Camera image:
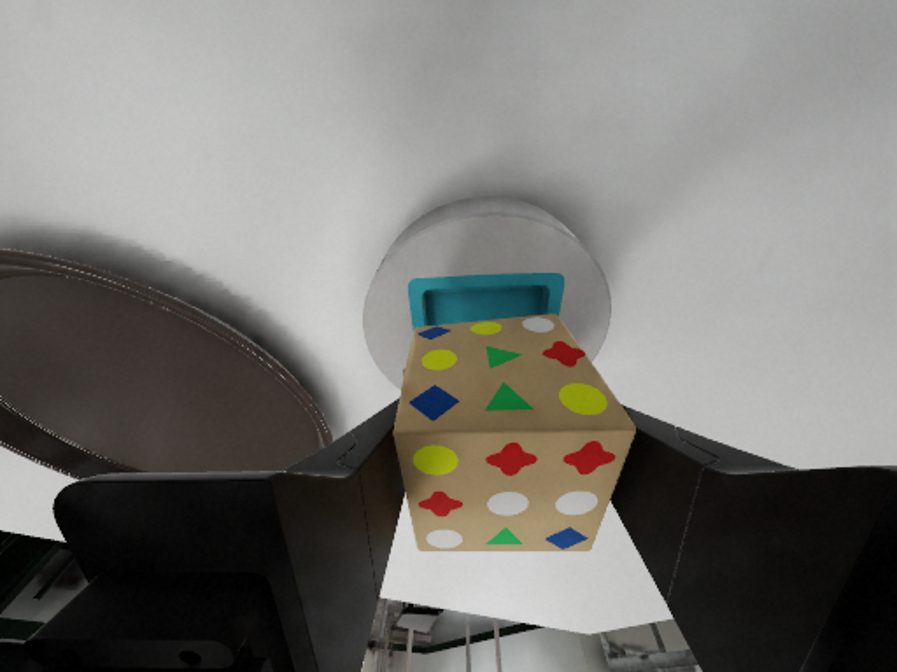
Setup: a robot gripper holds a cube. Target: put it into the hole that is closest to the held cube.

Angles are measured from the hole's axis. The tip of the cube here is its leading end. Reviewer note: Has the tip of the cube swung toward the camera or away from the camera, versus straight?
The tip has swung 7° away from the camera.
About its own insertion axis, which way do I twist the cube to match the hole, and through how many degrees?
Clockwise, through 3 degrees.
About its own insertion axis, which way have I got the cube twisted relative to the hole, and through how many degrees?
Counterclockwise, through 3 degrees.
